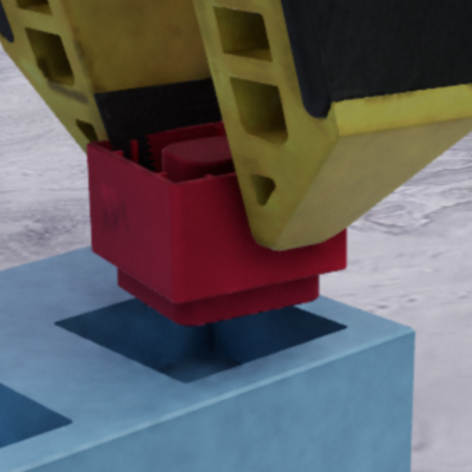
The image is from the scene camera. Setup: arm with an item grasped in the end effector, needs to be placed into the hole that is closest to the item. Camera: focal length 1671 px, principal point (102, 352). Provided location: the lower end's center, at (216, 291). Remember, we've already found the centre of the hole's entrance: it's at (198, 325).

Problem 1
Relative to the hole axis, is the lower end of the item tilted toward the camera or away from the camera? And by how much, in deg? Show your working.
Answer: If it were straight, the item would be seen about 70° from end-on
It's seen about 71° from end-on
Its top leans 71 - 70 = 1° away from the camera, so its lower end points toward the camera
So: Toward, 1°
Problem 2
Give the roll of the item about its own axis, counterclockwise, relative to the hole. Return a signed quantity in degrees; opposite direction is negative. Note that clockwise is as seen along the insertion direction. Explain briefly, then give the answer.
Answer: Across its lower end, its midline runs from (145, 305) to (285, 277)
Matched to the hole, that would run from (154, 310) to (275, 273)
So it's rolled about 12° clockwise
So: -12
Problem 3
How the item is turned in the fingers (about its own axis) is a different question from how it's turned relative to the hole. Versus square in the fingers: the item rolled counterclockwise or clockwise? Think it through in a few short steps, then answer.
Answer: Across its lower end, its midline runs from (145, 305) to (285, 277)
Square in the fingers, that would run from (153, 309) to (276, 273)
So it's rolled about 11° clockwise
So: Clockwise
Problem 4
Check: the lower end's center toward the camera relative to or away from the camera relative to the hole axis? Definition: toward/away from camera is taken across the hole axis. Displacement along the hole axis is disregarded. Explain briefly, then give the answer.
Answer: Lower end at (216, 291), hole at (198, 325)
Gap along the axis ≈ 5.2 mm
Pushed straight in, it lands at (217, 320)
Its miss has a component of 4.7 px away from the camera
Scale that way ≈ 2.15 px/mm
Offset = 4.7 / 2.15 = 2.2 mm
So: Away
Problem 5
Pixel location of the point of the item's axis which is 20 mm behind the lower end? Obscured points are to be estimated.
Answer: (214, 175)
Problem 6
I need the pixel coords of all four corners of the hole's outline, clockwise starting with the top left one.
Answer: (51, 323), (210, 275), (350, 327), (185, 384)
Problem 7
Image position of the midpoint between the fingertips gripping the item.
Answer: (218, 241)
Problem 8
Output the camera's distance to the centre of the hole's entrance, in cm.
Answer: 28.0 cm
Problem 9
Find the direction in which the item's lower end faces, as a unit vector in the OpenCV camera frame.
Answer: [0.05, 0.93, 0.37]
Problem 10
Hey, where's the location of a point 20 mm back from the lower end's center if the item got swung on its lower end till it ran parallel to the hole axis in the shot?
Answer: (215, 175)
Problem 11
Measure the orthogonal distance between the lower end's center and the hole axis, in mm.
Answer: 3.8 mm
